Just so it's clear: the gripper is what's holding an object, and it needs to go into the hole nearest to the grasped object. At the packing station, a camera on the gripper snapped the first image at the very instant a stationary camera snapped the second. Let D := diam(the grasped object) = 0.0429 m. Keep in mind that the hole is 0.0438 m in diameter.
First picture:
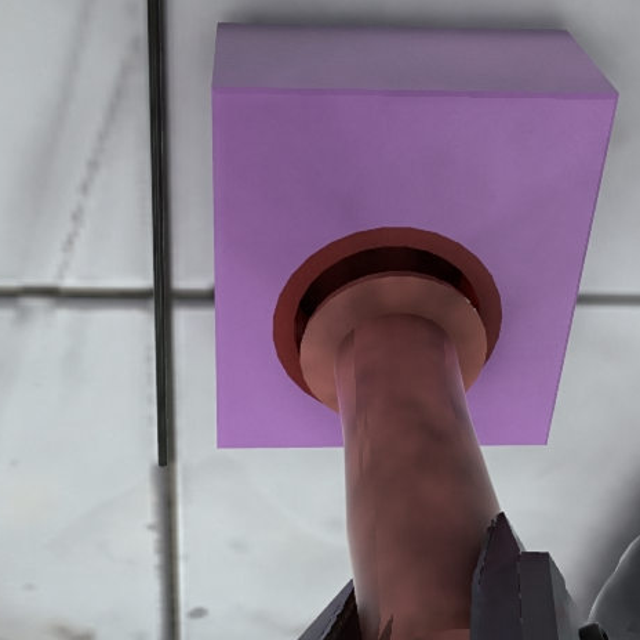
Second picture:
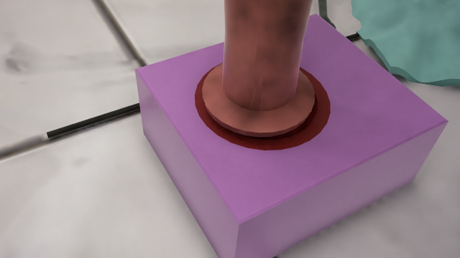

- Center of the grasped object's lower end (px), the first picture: (392, 346)
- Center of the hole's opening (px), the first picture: (387, 326)
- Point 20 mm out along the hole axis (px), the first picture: (398, 381)
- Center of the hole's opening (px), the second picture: (262, 98)
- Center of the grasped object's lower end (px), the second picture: (257, 96)
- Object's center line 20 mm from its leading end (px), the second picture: (262, 55)
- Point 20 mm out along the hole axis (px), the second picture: (268, 58)
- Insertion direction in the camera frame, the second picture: [-0.05, 0.68, 0.73]
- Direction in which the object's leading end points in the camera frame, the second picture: [-0.03, 0.67, 0.74]
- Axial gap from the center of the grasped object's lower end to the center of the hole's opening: 3 mm
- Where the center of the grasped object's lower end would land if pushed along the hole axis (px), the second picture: (257, 102)
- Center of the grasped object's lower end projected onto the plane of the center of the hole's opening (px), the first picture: (390, 338)
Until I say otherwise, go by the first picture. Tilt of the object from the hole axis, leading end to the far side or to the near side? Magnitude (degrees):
1 deg to the near side
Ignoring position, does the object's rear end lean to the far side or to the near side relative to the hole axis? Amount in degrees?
1 deg to the far side
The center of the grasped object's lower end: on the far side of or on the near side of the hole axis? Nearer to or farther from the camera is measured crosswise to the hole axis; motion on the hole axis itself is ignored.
Far side
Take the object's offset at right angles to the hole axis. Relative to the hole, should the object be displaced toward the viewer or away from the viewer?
Toward the viewer
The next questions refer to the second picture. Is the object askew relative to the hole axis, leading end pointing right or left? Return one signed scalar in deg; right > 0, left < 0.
1
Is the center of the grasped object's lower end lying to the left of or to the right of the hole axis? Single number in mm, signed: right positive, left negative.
-2
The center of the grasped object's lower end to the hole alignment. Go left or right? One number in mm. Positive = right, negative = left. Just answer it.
2
